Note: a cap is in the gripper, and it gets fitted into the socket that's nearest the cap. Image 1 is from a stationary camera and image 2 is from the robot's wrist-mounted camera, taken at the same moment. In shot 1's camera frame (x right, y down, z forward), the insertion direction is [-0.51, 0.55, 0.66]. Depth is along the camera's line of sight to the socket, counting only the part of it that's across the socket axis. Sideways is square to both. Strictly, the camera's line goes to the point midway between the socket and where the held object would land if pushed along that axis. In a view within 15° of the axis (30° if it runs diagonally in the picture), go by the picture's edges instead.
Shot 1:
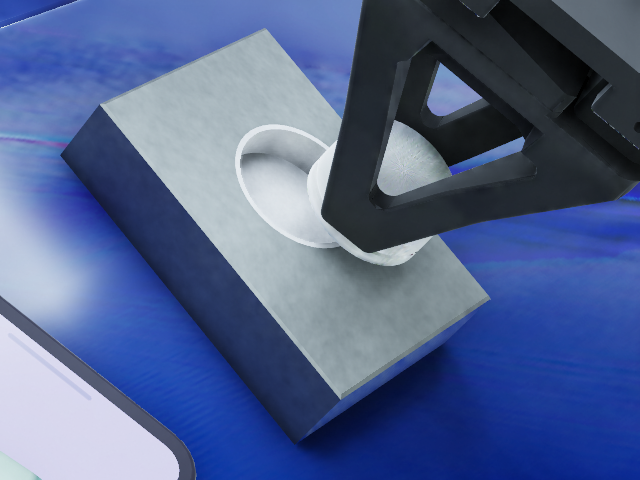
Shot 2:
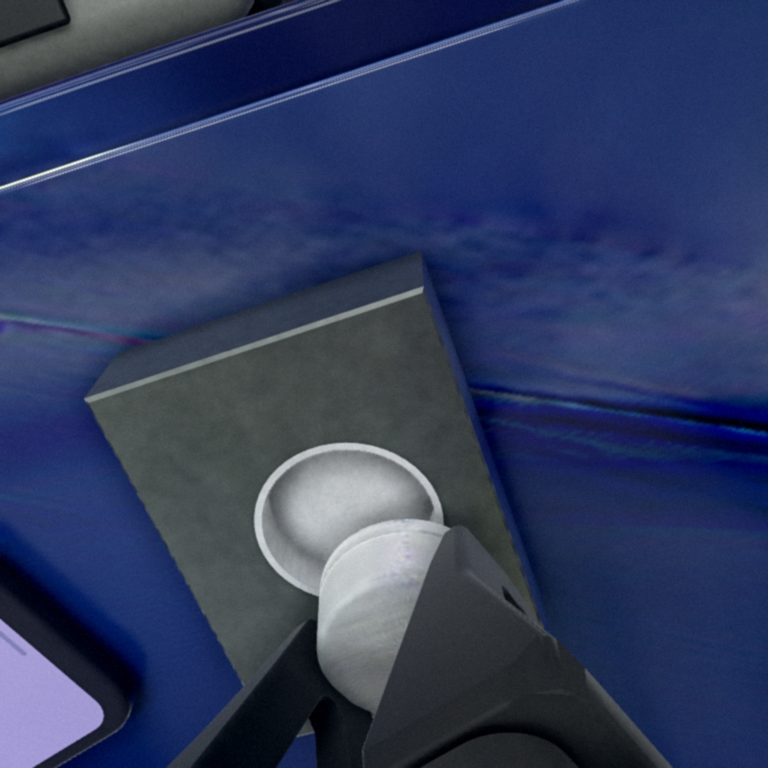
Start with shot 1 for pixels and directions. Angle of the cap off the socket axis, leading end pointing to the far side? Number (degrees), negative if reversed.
-1
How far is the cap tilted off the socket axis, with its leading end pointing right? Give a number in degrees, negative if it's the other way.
-1
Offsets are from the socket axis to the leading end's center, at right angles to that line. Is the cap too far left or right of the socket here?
right
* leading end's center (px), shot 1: (364, 209)
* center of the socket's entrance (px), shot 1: (300, 185)
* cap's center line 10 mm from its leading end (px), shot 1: (388, 184)
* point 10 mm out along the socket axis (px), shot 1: (322, 160)
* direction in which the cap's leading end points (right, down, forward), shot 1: [-0.54, 0.55, 0.64]
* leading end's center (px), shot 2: (405, 590)
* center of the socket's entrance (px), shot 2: (348, 525)
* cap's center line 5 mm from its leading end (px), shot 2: (406, 608)
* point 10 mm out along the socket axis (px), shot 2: (345, 559)
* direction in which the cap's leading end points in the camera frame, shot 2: [-0.01, -0.43, 0.90]
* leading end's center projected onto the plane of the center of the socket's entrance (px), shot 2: (405, 573)
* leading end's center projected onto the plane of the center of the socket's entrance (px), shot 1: (352, 221)
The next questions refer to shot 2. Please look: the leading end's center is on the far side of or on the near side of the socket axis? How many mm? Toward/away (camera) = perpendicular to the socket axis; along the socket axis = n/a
10.2 mm to the far side
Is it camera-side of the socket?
No.
